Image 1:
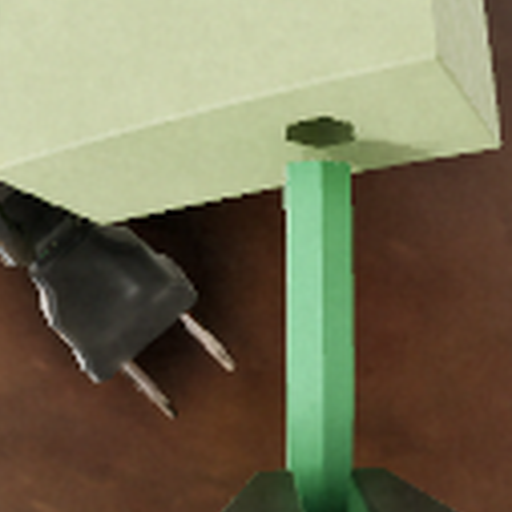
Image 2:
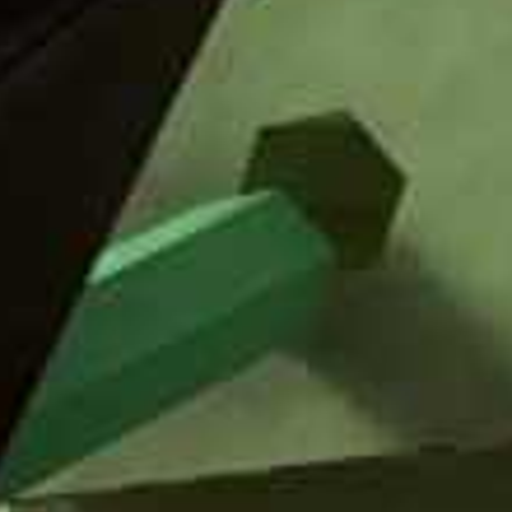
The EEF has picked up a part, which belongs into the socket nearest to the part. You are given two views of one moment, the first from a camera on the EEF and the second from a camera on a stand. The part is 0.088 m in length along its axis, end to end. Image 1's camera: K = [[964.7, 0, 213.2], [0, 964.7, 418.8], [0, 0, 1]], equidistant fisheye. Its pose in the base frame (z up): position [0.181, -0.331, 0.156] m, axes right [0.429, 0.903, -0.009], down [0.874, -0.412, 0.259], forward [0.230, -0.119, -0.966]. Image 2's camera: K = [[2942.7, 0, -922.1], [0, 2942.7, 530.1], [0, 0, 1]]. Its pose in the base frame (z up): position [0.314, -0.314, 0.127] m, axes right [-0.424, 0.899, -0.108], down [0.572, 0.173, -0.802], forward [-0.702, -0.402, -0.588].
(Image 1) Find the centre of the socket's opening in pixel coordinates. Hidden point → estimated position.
[321, 132]
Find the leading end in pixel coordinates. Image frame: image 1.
[317, 164]
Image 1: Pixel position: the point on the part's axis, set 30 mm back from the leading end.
[319, 435]
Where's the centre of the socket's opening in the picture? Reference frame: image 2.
[317, 196]
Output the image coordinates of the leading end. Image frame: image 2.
[264, 263]
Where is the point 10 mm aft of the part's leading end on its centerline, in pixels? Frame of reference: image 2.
[145, 325]
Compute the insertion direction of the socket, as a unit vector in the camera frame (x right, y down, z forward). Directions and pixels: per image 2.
[0.74, -0.11, 0.66]
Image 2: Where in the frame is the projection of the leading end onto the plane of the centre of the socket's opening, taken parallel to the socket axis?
[288, 260]
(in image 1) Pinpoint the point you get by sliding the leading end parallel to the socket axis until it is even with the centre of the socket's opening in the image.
[316, 144]
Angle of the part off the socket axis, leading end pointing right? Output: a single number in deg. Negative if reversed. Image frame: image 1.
+1
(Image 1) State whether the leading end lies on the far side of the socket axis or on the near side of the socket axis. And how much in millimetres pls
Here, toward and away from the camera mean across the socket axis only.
Far side, 3.3 mm
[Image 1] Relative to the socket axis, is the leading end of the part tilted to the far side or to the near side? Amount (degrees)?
Near side, 14°
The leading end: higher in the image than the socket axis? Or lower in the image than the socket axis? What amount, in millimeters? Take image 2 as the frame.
Lower, 2.9 mm
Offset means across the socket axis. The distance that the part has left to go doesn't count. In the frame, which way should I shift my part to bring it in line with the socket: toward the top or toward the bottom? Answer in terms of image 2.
top
